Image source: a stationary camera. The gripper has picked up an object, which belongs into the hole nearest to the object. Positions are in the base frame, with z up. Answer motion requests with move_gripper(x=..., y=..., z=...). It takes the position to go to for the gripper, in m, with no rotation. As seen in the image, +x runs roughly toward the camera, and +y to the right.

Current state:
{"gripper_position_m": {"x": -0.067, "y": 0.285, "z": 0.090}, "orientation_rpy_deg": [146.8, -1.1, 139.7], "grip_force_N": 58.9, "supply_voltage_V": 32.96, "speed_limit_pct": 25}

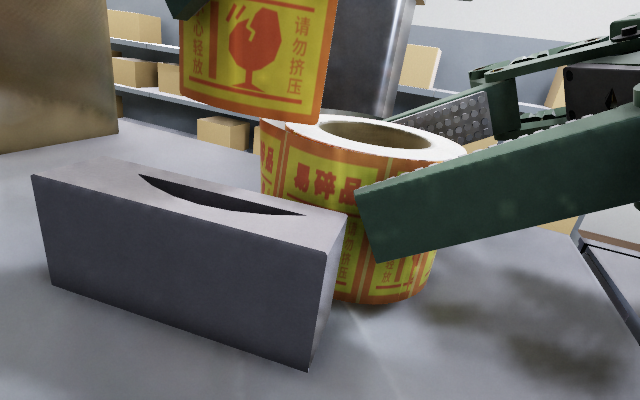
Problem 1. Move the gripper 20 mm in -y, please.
move_gripper(x=-0.067, y=0.265, z=0.090)
